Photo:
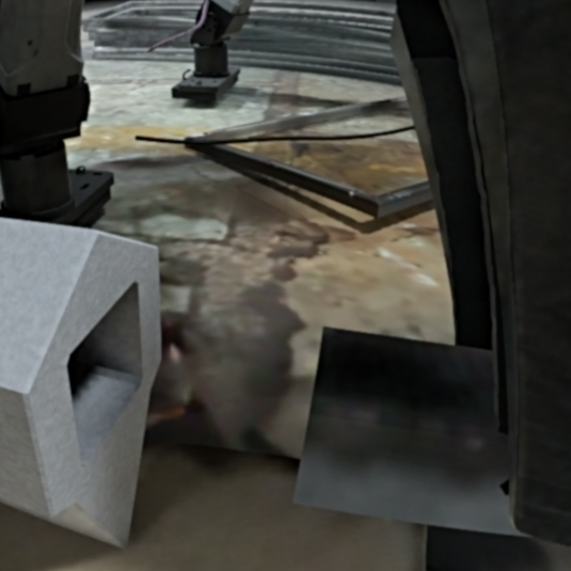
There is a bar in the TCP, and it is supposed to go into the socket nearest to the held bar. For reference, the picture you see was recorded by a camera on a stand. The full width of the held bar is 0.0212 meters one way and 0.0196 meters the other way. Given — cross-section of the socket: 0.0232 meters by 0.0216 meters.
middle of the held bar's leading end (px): (309, 413)
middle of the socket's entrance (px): (110, 372)
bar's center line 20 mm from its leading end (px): (435, 432)
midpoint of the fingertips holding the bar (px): (517, 472)
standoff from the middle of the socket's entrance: 0.0305 m
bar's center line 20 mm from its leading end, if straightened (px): (434, 441)
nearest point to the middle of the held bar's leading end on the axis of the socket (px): (306, 419)
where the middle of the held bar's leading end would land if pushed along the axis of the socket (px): (127, 370)

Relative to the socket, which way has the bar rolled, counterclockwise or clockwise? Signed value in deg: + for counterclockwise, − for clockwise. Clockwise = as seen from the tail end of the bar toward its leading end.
-1

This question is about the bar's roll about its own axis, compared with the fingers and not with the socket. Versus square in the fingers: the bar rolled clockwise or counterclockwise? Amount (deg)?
counterclockwise, 21 deg

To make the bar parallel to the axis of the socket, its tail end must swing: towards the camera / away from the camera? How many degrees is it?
towards, 2 deg

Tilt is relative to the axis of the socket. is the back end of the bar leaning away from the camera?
yes

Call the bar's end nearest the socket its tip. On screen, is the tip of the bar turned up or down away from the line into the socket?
down

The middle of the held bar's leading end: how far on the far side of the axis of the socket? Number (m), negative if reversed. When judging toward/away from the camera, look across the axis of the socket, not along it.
0.0069

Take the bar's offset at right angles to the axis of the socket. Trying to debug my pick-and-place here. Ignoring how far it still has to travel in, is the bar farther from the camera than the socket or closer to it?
Farther

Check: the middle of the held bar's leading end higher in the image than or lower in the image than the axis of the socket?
higher

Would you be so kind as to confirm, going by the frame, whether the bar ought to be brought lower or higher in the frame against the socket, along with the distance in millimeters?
Lower, 0.9 mm
